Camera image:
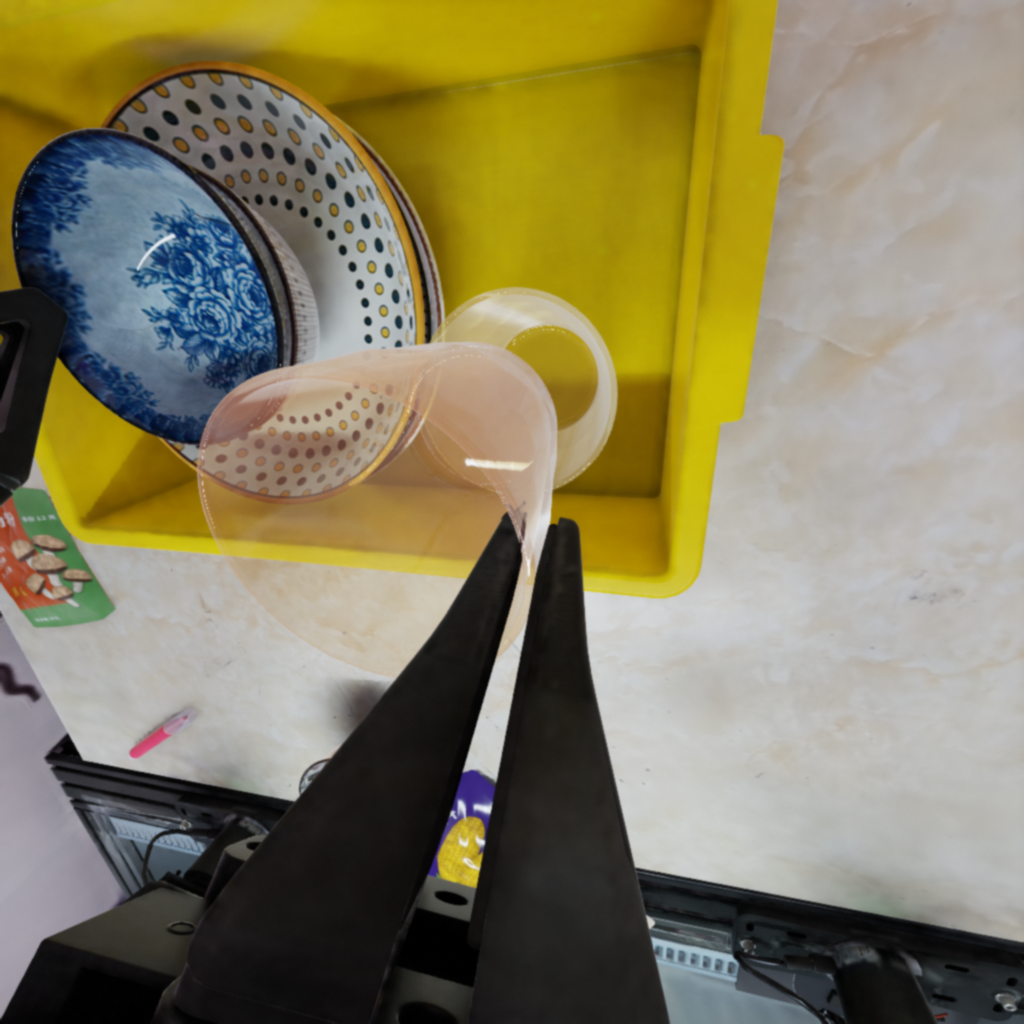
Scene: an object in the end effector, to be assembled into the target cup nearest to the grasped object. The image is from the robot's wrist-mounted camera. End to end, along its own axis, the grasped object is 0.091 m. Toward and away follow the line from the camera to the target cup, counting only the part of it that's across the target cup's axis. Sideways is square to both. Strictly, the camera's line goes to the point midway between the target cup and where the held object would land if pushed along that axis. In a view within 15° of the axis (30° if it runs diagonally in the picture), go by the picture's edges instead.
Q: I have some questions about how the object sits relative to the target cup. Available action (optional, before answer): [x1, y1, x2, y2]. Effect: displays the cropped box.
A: [200, 170, 610, 580]
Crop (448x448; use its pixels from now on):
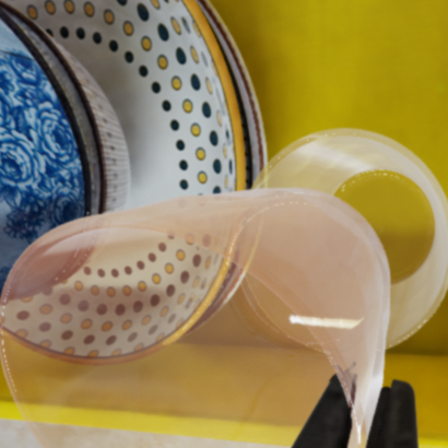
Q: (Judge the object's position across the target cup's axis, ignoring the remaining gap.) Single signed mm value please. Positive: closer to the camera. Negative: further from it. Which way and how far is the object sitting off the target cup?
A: -12
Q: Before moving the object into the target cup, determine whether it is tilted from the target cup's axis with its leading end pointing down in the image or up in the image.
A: Up
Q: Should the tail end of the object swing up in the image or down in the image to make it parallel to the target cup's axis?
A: Up
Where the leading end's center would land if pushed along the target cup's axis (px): [317, 270]
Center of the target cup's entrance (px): [342, 251]
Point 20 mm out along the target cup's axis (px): [328, 259]
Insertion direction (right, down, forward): [0.23, -0.36, 0.90]
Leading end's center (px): [306, 277]
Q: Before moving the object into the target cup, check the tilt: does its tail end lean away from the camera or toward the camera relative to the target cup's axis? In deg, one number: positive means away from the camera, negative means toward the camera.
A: 6
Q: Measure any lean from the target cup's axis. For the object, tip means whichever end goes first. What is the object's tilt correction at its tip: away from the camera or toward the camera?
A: The tip needs 6° away from the camera.
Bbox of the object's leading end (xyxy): [228, 187, 391, 352]
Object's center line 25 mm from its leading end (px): [281, 303]
